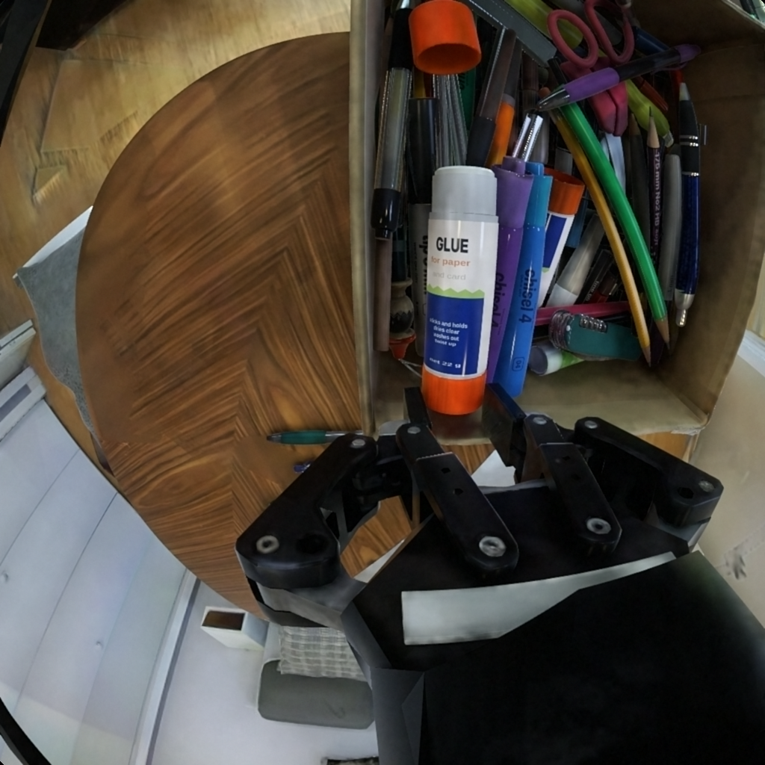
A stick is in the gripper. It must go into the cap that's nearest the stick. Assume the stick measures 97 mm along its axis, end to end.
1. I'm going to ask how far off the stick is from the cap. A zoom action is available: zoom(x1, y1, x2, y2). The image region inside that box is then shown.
zoom(190, 0, 630, 440)
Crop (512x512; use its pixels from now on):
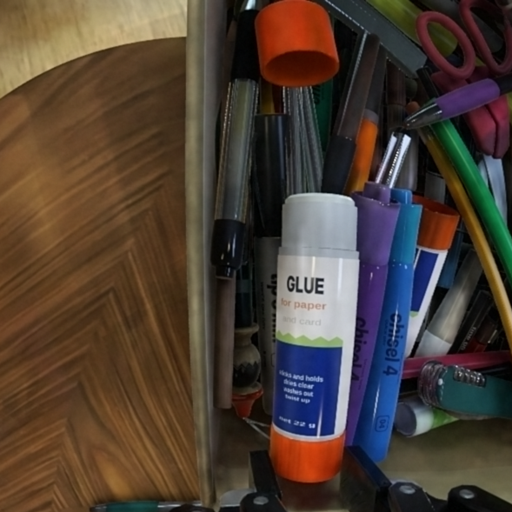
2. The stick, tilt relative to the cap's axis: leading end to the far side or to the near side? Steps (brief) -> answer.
If it were straight, the stick would be seen about 73° from end-on
It's seen about 81° from end-on
Its back end leans 81 - 73 = 8° to the far side, so its leading end points to the near side
Answer: Near side
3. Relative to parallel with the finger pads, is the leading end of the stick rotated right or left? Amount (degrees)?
Right, 1°
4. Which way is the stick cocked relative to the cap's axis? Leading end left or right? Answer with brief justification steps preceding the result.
Leading end at (319, 197)
50 mm back along its center line: (316, 345)
If it were straight, that would be at (332, 348)
The difference has a component of 15.9 px left
At about 3.01 px/mm, that's 15.9 / 3.01 = 5.3 mm
Its back end leans asin(5.3 / 50) = 6° that way, so its leading end points right
Answer: Right
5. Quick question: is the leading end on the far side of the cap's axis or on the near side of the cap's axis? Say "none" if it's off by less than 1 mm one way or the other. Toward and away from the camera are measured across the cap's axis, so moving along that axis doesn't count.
none
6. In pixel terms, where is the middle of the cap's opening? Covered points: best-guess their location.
(300, 69)
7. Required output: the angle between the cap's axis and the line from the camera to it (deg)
56°
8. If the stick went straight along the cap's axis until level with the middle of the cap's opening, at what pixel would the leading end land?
(300, 69)
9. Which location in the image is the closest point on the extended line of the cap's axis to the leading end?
(319, 198)
